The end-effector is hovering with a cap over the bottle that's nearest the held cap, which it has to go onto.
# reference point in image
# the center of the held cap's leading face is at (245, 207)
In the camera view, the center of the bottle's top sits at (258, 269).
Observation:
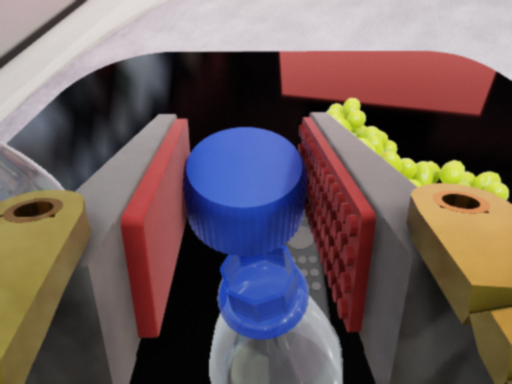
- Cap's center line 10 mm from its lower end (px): (244, 181)
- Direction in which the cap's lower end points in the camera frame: [0.00, 0.68, 0.74]
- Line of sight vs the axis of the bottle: 31 degrees
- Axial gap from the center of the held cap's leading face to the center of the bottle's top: 31.2 mm
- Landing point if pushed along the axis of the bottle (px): (257, 269)
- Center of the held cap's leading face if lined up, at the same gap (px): (246, 207)
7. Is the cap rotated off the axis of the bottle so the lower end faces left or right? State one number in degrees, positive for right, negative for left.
-6
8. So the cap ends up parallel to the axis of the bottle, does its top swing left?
Yes
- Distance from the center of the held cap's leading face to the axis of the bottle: 0.2 mm
